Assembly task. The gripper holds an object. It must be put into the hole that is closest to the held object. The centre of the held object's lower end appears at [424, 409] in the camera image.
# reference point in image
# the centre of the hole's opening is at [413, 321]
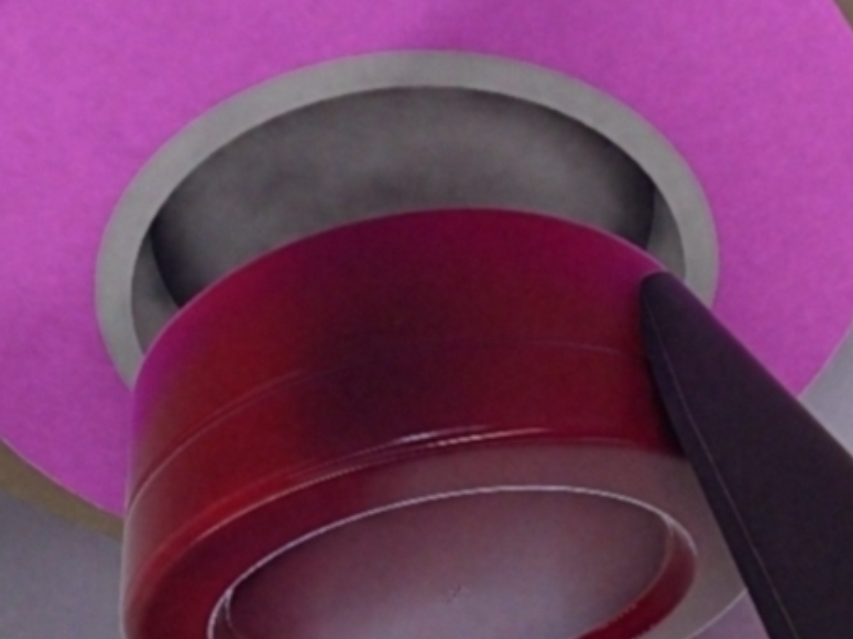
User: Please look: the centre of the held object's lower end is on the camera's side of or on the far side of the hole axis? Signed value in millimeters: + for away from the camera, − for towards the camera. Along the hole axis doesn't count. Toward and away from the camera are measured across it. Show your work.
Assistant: Leading end at [424, 409], hole at [413, 321]
Gap along the axis ≈ 7.8 mm
Pushed straight in, it lands at [417, 337]
Its miss has a component of 16.8 px away from the camera
Scale that way ≈ 8.14 px/mm
Offset = 16.8 / 8.14 = 2.1 mm
Final answer: 2.1

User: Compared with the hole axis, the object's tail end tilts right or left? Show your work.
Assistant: Leading end at [424, 409]
10 mm back along its center line: [443, 523]
If it were straight, that would be at [434, 518]
The difference has a component of 8.3 px right
At about 13.87 px/mm, that's 8.3 / 13.87 = 0.6 mm
Its tail end leans asin(0.6 / 10) = 3° that way, so its leading end points left
Final answer: Right

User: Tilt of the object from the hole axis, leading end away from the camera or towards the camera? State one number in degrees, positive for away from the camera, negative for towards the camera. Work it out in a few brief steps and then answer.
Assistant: If it were straight, the object would be seen about 51° from end-on
It's seen about 56° from end-on
Its tail end leans 56 - 51 = 5° away from the camera, so its leading end points towards the camera
Final answer: -5
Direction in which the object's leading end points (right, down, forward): [-0.15, -0.71, 0.69]
